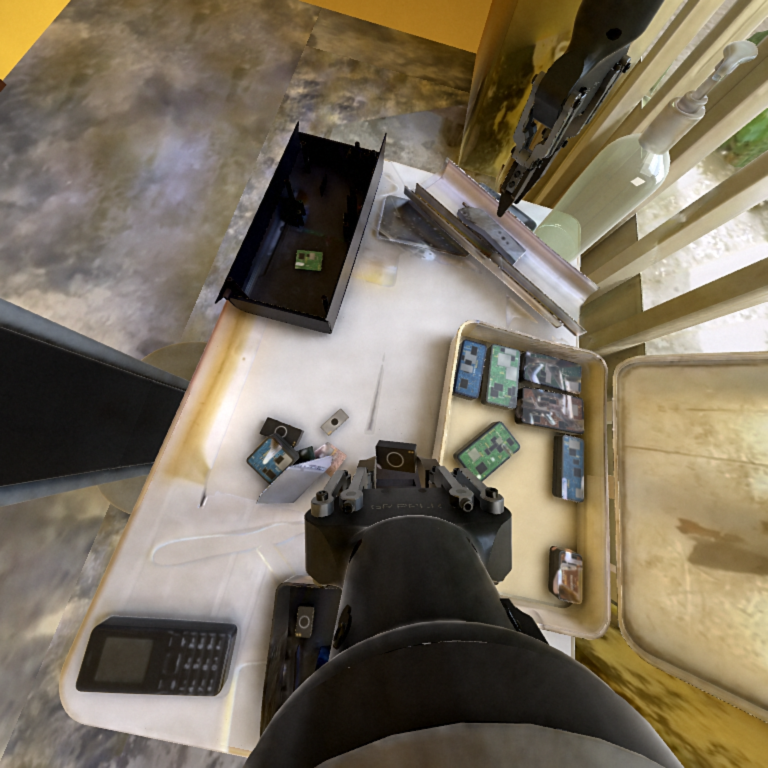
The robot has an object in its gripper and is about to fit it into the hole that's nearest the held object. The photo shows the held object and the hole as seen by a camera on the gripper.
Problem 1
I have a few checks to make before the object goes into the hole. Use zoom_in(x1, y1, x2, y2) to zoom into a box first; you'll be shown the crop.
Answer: zoom_in(350, 420, 450, 520)
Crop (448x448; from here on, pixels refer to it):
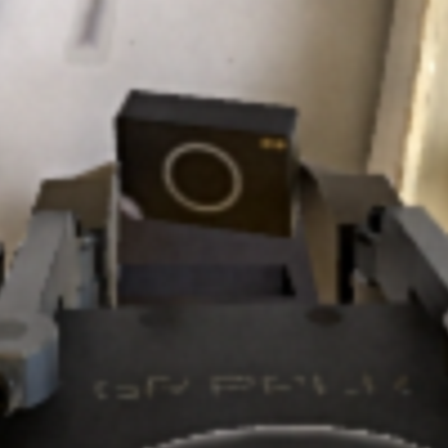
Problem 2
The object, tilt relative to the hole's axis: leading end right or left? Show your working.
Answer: Leading end at (209, 211)
20 mm back along its center line: (206, 127)
If it were straight, that would be at (215, 121)
The difference has a component of 8.3 px left
At about 4.95 px/mm, that's 8.3 / 4.95 = 1.7 mm
Its tail end leans asin(1.7 / 20) = 5° that way, so its leading end points right
So: right
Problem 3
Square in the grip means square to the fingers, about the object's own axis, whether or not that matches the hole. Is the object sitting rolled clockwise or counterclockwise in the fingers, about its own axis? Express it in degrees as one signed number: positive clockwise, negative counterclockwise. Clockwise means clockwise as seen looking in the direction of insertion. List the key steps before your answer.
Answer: Across its leading end, its midline runs from (126, 200) to (296, 222)
Square in the fingers, that would run from (123, 215) to (296, 207)
So it's rolled about 16° clockwise
So: 16
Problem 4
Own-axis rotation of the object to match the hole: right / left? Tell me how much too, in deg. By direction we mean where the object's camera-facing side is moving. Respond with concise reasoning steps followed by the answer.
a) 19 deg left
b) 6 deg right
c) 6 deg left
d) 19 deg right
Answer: Across its leading end, its midline runs from (126, 200) to (296, 222)
Matched to the hole, that would run from (123, 218) to (296, 204)
So it's rolled about 19° left
So: d
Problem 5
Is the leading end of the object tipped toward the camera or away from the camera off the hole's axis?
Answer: away
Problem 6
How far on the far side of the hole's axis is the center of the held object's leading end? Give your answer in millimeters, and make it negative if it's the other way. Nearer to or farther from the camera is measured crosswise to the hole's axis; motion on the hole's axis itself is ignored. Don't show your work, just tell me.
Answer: -0.2
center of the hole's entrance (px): (204, 280)
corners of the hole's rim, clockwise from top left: (116, 264), (286, 265), (296, 297), (118, 296)
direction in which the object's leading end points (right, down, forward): [0.05, 0.95, 0.32]
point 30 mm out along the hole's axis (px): (212, 148)
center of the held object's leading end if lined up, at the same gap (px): (208, 210)
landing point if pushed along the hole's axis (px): (205, 281)
